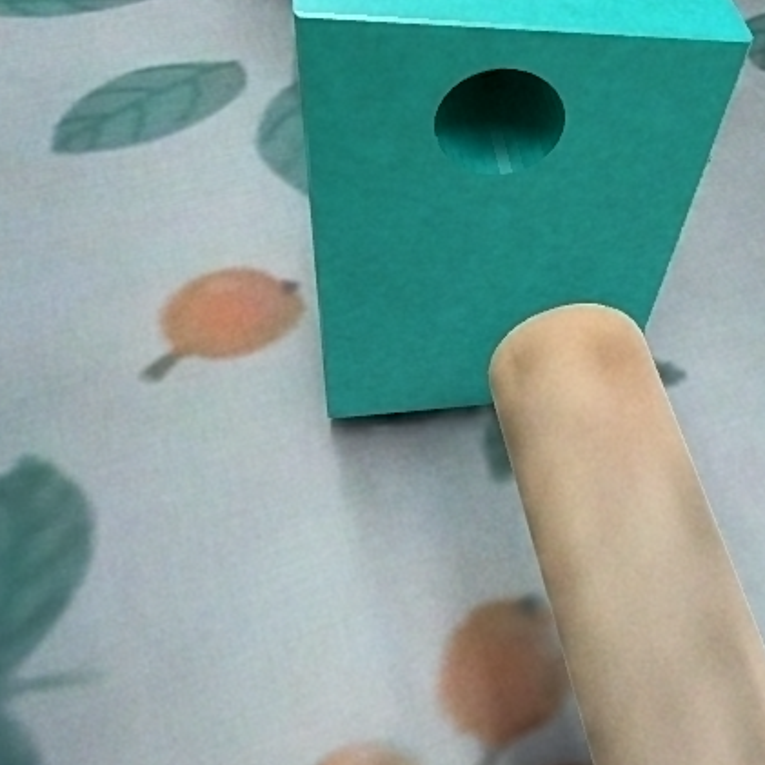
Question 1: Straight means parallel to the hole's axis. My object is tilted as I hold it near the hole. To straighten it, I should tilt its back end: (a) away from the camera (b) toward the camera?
b
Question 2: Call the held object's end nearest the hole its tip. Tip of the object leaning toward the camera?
Yes
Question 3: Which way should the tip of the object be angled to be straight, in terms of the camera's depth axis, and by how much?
Away from the camera, 7°
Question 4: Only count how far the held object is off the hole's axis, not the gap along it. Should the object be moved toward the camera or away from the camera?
away from the camera
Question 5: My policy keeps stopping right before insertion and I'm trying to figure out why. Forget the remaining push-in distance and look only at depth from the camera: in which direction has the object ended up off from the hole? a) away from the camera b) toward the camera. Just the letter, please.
b
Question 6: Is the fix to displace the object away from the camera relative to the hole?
Yes
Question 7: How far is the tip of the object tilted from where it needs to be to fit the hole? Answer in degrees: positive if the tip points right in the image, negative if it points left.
-3°
